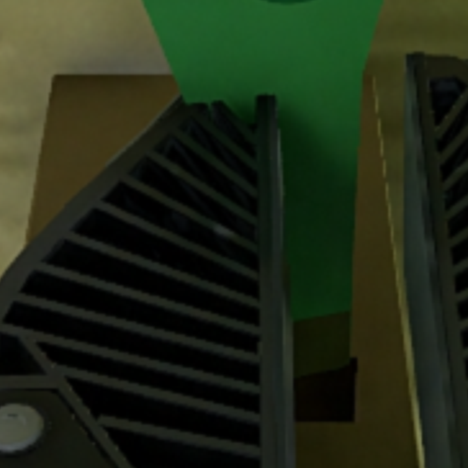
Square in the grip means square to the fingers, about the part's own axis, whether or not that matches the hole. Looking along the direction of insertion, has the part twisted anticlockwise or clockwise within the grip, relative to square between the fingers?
anticlockwise
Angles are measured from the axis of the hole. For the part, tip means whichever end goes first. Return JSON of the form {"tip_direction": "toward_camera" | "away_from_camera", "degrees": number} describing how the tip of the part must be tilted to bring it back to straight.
{"tip_direction": "toward_camera", "degrees": 10}
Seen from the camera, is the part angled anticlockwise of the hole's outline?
Yes
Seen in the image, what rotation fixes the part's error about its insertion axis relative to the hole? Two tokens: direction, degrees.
clockwise 8
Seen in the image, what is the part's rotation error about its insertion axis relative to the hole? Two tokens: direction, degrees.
anticlockwise 8
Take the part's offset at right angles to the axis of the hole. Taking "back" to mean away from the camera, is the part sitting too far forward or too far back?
too far forward
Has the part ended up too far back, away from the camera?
No
